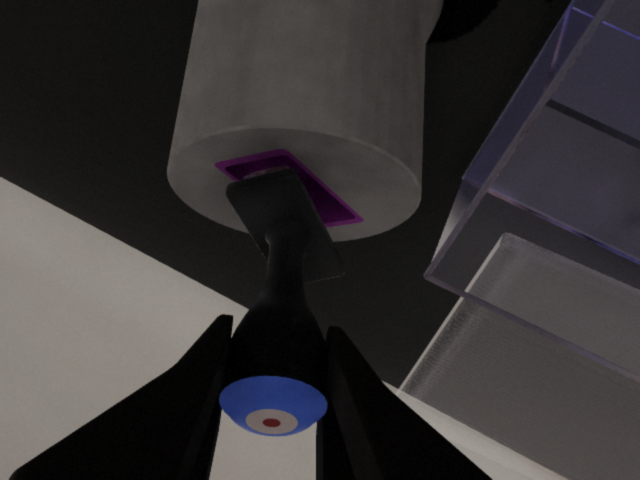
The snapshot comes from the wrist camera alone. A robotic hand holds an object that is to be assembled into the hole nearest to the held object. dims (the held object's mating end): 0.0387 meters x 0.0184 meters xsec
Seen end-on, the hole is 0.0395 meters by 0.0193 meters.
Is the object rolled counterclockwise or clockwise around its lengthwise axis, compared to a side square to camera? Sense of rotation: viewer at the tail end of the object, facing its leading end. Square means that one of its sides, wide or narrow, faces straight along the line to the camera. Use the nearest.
counterclockwise
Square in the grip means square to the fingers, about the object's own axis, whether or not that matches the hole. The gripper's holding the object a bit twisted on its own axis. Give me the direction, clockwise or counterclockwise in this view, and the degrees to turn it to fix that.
Clockwise, 28°
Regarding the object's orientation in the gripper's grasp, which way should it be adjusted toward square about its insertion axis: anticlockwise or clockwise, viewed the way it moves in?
Clockwise
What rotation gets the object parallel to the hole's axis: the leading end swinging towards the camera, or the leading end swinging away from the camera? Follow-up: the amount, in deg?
towards, 20°
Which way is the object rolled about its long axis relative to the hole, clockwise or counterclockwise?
clockwise
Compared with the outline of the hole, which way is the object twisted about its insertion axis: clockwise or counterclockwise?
It's twisted clockwise.
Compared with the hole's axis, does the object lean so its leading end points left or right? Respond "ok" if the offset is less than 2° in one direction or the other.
ok
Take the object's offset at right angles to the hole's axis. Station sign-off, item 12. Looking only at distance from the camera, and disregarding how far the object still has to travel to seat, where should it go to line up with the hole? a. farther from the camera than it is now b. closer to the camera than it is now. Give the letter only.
a
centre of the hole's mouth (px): (293, 194)
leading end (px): (290, 213)
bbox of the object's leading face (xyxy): [242, 161, 333, 257]
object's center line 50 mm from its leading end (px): (275, 378)
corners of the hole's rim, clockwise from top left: (222, 167), (286, 154), (357, 218), (300, 227)
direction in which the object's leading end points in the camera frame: [0.04, -0.74, 0.67]
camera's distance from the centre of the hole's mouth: 18.9 cm
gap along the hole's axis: 7.2 mm
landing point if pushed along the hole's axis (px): (293, 188)
